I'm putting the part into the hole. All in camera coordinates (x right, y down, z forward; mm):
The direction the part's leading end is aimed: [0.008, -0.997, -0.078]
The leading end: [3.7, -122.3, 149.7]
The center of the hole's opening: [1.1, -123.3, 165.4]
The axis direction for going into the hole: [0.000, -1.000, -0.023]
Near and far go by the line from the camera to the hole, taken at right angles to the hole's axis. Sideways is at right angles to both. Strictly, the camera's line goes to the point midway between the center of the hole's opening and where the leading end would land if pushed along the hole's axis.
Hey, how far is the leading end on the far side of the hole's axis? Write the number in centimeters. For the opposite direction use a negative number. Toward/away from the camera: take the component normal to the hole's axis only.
-1.57

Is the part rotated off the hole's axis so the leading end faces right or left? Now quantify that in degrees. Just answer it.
right, 0.5°

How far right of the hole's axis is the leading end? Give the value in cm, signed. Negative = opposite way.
0.28

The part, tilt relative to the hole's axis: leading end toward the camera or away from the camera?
toward
